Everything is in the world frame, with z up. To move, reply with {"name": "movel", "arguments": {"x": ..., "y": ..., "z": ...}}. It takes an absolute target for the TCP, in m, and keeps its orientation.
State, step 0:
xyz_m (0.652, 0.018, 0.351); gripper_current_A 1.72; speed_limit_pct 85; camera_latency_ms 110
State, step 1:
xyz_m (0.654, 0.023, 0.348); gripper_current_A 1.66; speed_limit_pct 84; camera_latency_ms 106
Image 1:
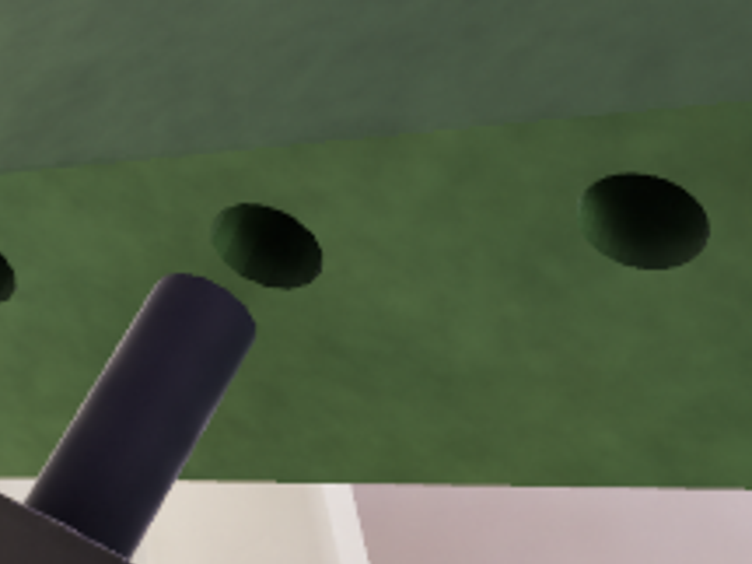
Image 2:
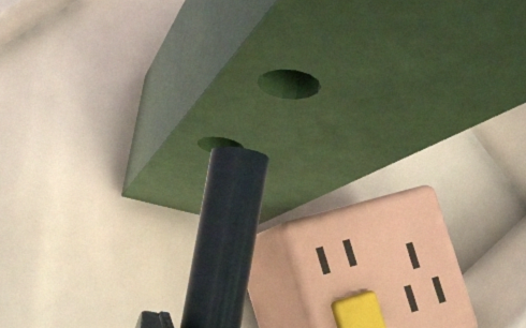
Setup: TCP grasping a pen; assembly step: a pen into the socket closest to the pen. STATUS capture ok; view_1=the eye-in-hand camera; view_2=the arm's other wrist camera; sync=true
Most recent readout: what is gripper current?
1.66 A
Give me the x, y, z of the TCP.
(0.654, 0.023, 0.348)
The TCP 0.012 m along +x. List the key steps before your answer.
Now at (0.654, 0.023, 0.348)
Move by (0.012, 0.000, 0.000)
x: 0.654 + 0.012 = 0.666
y: 0.023 + 0.000 = 0.023
z: 0.348 + 0.000 = 0.348
Answer: {"name": "movel", "arguments": {"x": 0.666, "y": 0.023, "z": 0.348}}
